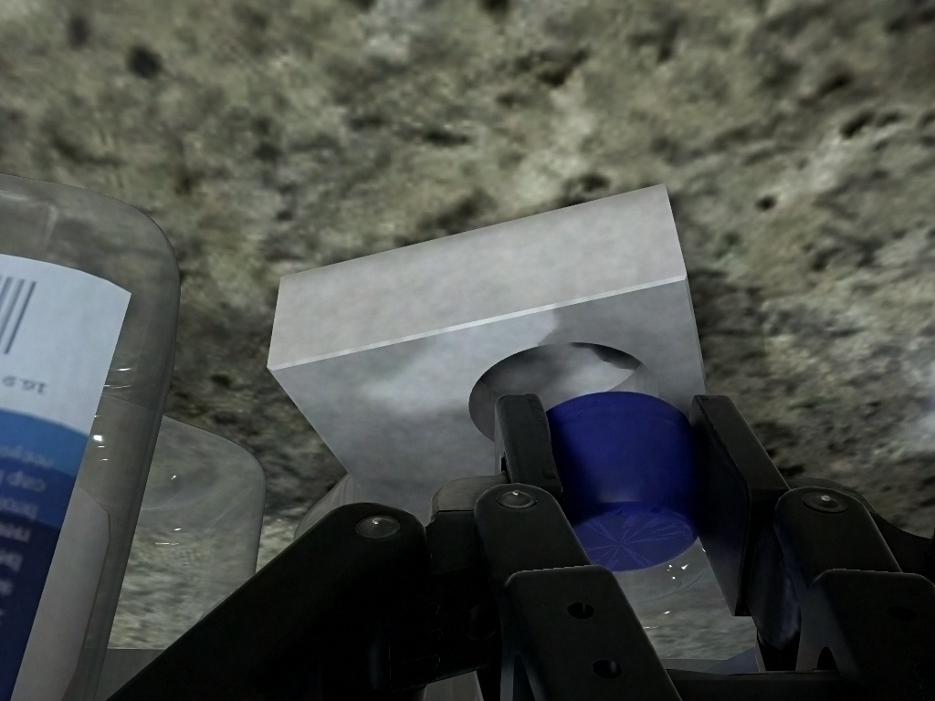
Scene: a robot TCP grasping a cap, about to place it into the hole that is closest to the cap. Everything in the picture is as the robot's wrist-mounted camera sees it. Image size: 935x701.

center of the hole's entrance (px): [563, 403]
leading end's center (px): [607, 433]
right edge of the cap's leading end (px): [690, 425]
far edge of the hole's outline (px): [570, 455]
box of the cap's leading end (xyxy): [525, 386, 690, 474]
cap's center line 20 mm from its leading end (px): [618, 532]
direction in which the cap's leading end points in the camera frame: [0.00, -0.80, 0.61]
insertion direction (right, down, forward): [-0.02, -0.77, 0.64]
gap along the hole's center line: 8.4 mm
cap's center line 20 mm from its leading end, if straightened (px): [620, 529]
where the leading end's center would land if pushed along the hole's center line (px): [602, 397]
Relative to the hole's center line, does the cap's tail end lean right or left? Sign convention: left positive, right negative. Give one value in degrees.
+1
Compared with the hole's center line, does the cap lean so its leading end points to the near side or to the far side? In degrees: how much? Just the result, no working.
near side, 3°
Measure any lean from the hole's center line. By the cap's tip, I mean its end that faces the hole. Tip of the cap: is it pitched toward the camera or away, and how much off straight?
Toward, 3°
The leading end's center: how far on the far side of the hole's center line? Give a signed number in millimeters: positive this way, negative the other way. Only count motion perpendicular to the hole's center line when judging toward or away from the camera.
-0.6
